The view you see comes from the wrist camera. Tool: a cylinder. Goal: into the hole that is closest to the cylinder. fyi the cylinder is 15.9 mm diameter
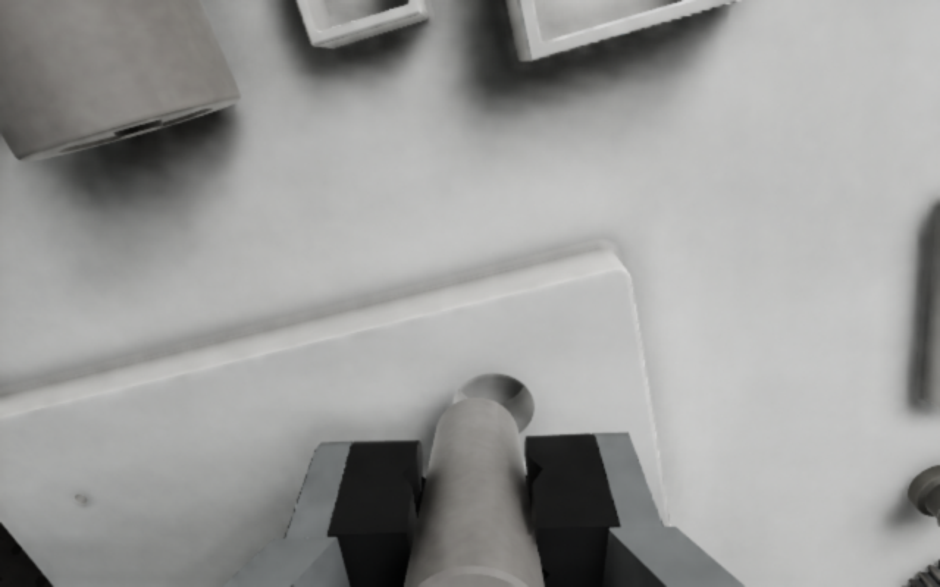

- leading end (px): (477, 436)
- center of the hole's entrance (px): (493, 409)
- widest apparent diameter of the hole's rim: 81 px
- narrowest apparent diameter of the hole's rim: 67 px
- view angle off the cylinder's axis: 24 degrees
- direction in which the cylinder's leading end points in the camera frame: [0.02, -0.15, 0.99]
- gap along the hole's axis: 8.9 mm
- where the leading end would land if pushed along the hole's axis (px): (476, 408)
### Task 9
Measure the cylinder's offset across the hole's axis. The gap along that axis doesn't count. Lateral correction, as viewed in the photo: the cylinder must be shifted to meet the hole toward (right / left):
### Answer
Right
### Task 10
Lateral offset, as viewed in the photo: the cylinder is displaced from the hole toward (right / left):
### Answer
Left
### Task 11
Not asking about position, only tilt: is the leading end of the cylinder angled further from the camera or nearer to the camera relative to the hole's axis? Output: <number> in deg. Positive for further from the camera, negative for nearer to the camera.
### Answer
15
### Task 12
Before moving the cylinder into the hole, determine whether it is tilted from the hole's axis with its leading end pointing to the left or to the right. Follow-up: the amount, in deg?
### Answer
0 degrees
